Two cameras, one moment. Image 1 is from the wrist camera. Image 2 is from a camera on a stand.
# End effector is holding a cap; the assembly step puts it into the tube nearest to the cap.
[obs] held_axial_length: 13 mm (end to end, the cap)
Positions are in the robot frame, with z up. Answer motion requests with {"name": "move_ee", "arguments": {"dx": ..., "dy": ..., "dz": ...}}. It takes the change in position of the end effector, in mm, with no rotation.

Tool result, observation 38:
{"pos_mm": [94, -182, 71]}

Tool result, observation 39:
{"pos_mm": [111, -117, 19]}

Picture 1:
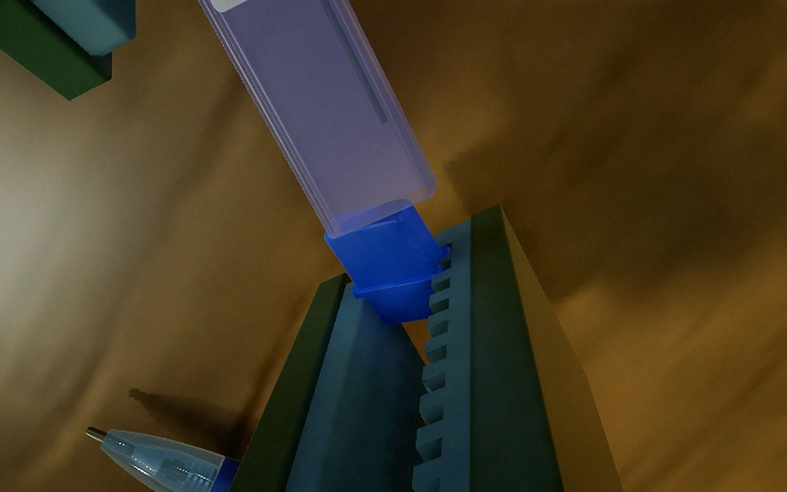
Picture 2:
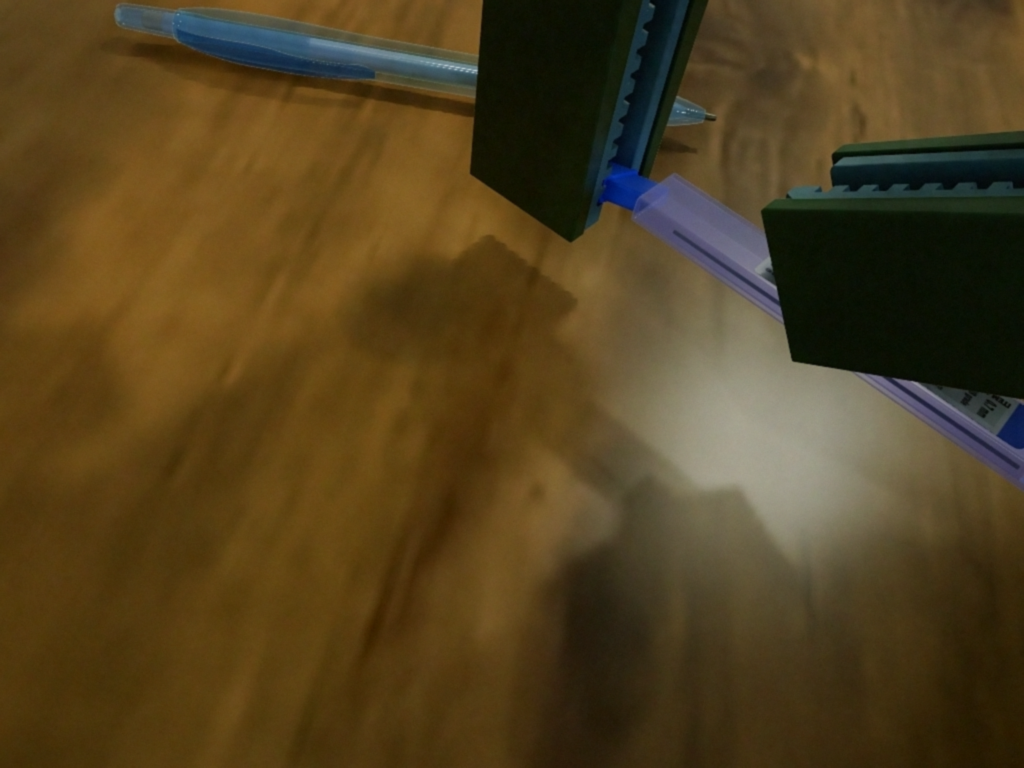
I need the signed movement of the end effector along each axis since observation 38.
[17, 65, -52]
